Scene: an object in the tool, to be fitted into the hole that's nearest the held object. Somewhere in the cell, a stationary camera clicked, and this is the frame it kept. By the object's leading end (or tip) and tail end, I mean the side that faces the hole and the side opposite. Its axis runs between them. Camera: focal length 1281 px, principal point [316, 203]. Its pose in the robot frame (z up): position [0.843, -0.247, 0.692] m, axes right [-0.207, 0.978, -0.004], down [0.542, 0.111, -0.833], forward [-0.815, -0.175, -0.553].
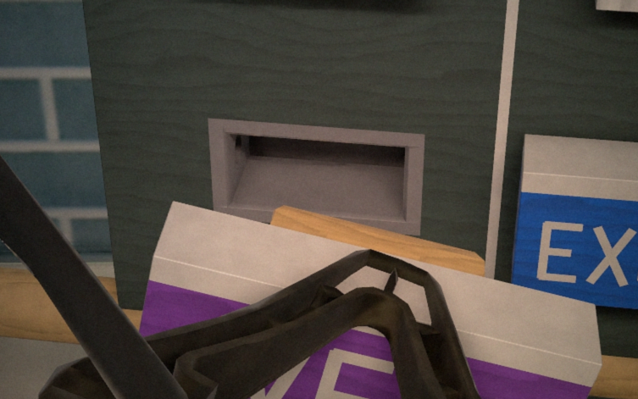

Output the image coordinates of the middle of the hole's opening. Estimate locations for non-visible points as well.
[315, 177]
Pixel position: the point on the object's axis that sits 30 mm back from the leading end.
[357, 363]
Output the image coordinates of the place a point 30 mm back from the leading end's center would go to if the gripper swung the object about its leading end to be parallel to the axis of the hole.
[348, 364]
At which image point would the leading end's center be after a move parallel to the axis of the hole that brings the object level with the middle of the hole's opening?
[399, 117]
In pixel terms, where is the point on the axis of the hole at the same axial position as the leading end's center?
[273, 323]
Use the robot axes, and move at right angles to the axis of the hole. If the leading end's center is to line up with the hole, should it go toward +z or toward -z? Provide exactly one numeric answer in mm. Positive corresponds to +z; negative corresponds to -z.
-17.8
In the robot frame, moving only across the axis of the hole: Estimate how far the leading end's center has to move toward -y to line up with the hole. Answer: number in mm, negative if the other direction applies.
19.0
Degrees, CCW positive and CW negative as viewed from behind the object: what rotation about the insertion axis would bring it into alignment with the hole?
13°
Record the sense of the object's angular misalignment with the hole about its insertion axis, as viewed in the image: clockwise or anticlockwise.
clockwise
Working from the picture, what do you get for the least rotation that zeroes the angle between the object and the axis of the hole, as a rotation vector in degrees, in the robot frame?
[0, 1, -3]
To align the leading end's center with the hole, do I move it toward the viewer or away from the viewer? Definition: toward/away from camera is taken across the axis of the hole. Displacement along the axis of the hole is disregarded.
Away
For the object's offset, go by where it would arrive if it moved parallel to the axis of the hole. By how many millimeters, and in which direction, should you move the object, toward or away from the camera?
21.2 mm away from the camera
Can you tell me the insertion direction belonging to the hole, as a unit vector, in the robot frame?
[-1.00, -0.05, 0.01]
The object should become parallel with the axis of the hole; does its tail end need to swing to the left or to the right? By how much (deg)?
Left, 3°
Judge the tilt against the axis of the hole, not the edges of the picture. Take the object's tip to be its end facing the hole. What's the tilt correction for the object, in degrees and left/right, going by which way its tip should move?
3° right
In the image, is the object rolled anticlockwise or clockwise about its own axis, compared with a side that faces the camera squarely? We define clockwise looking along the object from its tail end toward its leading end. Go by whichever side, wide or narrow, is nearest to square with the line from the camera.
Clockwise
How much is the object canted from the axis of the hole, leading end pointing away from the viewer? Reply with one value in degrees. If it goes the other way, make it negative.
1
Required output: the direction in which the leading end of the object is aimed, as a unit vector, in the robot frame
[-0.99, -0.10, 0.00]
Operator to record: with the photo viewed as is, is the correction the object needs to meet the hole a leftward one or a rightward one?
Leftward
